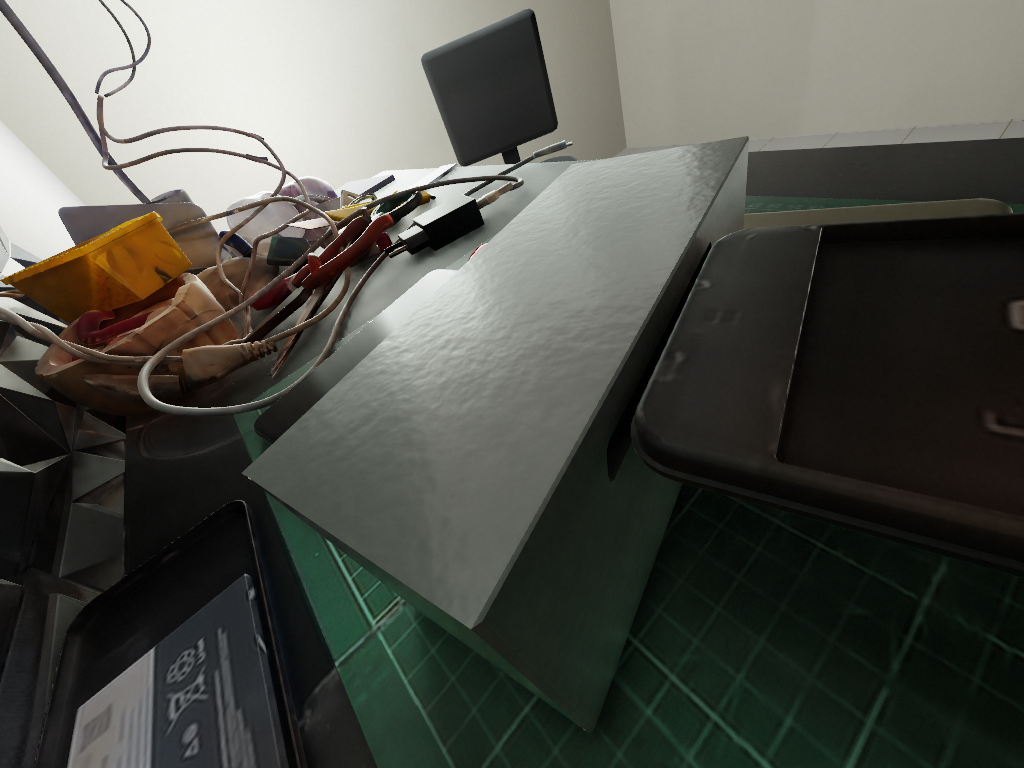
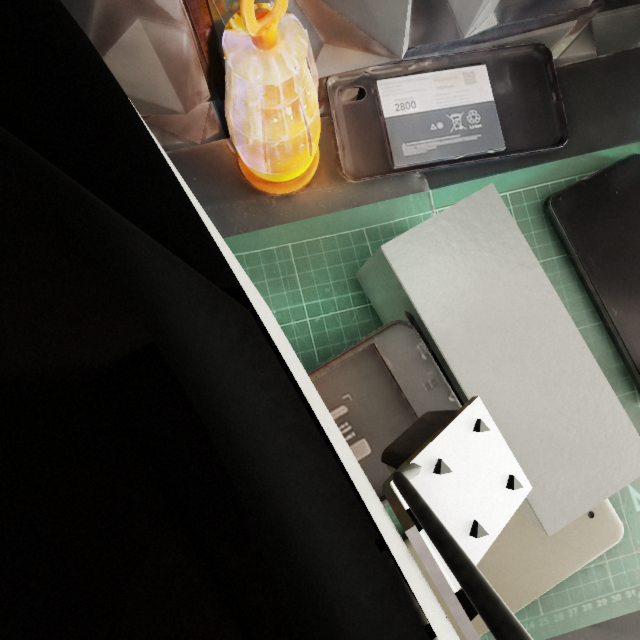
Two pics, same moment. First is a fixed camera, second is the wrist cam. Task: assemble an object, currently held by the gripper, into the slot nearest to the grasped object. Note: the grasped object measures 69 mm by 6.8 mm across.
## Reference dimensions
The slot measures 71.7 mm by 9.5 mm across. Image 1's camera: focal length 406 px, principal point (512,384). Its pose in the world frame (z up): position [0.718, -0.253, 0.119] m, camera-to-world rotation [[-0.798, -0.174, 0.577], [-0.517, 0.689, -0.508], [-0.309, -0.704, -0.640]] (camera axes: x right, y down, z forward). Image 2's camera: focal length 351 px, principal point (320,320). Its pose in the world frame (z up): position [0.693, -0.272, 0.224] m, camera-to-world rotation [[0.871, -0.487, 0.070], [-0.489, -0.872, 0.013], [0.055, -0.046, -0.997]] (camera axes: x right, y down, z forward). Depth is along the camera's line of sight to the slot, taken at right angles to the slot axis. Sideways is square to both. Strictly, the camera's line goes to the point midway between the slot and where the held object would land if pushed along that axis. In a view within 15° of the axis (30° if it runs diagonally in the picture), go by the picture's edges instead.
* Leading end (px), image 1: (674,324)
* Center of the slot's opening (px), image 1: (670,339)
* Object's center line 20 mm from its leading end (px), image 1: (791,332)
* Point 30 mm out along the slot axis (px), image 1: (847,356)
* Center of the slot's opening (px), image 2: (444,375)
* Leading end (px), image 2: (444,376)
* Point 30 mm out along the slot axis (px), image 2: (390,408)
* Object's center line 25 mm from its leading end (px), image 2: (399,404)
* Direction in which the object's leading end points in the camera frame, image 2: [0.86, -0.51, 0.08]
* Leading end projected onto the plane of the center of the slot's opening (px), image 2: (447,374)
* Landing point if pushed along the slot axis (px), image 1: (667,324)
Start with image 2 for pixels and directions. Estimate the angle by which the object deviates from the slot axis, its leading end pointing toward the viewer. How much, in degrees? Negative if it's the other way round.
0
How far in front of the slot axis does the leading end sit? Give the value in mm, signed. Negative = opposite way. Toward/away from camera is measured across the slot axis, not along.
5.2
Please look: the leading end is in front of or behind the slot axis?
In front
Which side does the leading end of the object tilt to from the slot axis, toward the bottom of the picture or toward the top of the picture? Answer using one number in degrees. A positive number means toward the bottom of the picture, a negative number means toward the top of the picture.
-1
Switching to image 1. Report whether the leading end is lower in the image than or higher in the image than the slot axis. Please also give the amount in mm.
Higher, 3.1 mm
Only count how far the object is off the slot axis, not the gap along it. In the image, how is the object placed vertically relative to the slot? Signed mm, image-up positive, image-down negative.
+3.1 mm
